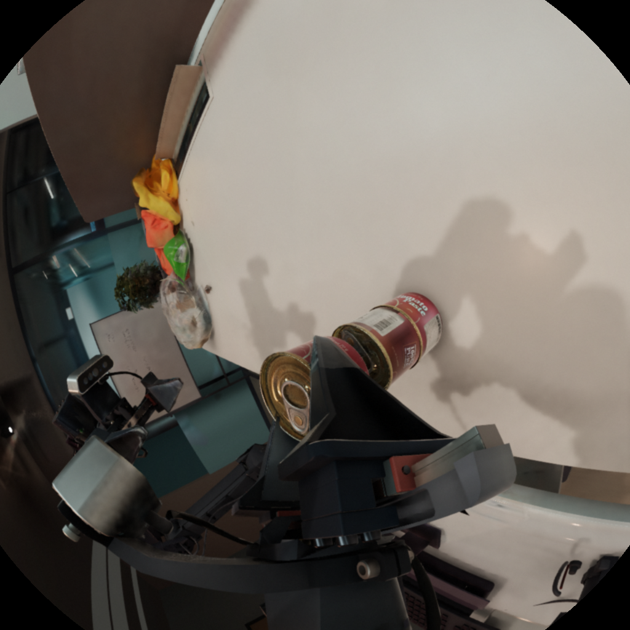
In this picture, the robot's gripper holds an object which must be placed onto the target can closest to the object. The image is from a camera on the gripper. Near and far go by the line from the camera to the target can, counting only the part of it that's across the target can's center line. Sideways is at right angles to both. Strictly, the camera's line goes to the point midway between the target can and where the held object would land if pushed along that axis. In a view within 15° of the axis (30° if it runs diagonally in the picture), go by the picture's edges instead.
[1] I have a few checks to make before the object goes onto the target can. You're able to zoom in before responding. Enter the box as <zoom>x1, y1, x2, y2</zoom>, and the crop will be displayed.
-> <zoom>240, 260, 440, 460</zoom>
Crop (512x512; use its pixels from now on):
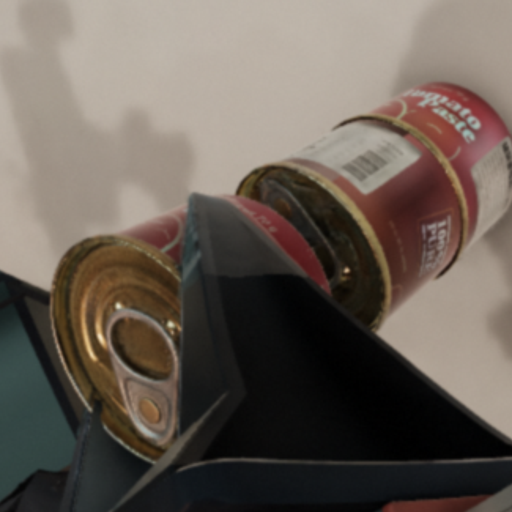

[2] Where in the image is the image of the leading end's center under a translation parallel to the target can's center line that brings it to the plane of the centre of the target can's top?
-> (300, 259)

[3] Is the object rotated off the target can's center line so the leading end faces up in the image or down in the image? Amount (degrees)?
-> Down, 1°

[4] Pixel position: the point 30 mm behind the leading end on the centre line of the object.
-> (163, 346)

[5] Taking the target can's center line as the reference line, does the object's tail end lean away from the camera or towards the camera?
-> Towards

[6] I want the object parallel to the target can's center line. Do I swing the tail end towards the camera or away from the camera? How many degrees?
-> Away, 16°

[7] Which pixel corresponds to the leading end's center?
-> (246, 295)

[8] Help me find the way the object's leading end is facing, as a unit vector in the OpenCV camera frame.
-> [0.65, -0.20, 0.73]

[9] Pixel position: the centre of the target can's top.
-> (301, 261)
